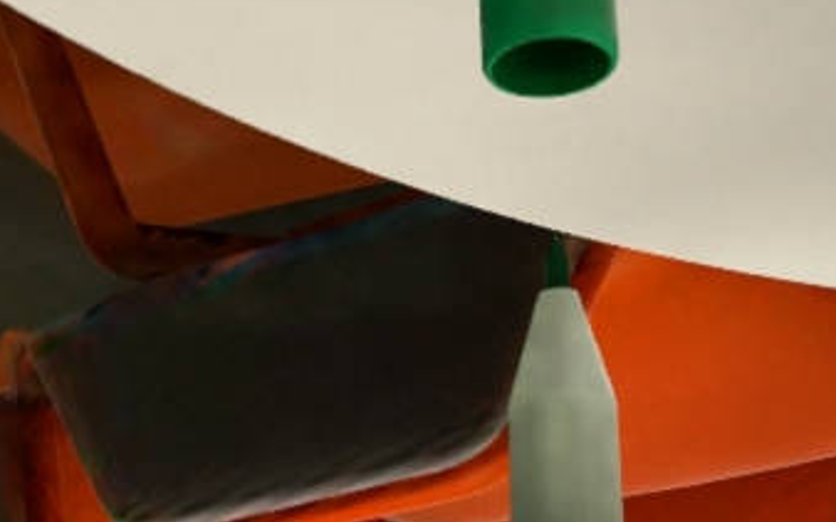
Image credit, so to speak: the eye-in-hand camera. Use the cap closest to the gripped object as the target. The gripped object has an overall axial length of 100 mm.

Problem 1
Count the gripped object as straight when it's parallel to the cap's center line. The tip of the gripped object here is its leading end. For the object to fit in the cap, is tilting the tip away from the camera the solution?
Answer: Yes
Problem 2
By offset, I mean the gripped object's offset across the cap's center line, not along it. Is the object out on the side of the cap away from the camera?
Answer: Yes
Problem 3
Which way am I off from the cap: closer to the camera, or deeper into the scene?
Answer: Deeper into the scene.
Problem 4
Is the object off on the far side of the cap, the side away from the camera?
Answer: Yes
